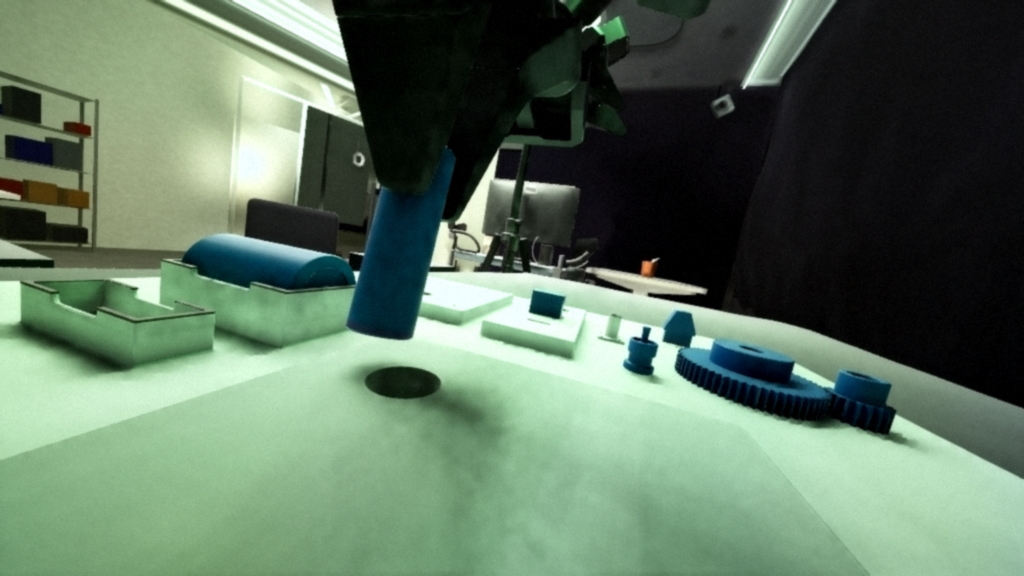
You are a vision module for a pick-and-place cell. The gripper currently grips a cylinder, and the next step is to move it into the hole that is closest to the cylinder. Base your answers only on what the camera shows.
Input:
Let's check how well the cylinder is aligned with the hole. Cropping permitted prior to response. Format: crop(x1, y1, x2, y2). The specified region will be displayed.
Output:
crop(260, 160, 570, 470)
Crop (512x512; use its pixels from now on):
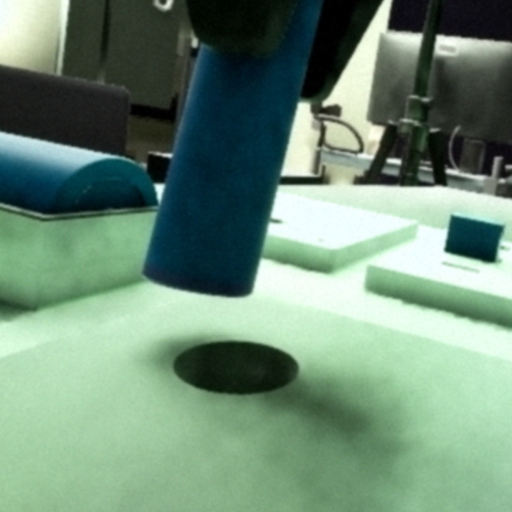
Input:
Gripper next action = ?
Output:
Tilt the cylinder's top 6.2 deg to the left and 9.9 deg nearer to the camera, pivoting on its lower end. Shift the cylinder 7.0 mm to the right and 9.2 mm nearer to the camera. Then push it straight in.
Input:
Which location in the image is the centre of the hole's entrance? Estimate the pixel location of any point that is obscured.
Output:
[238, 364]
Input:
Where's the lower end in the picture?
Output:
[198, 286]
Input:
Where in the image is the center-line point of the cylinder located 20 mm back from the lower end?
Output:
[230, 159]
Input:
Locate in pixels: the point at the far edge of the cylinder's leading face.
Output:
[200, 279]
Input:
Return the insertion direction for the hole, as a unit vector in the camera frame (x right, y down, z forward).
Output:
[-0.17, 0.98, 0.12]
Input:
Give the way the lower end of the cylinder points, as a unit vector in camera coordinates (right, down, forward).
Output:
[-0.22, 0.97, -0.08]
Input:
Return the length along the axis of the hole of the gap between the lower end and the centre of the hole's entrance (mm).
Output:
8.1
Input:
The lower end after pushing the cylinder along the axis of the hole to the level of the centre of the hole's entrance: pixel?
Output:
[191, 336]
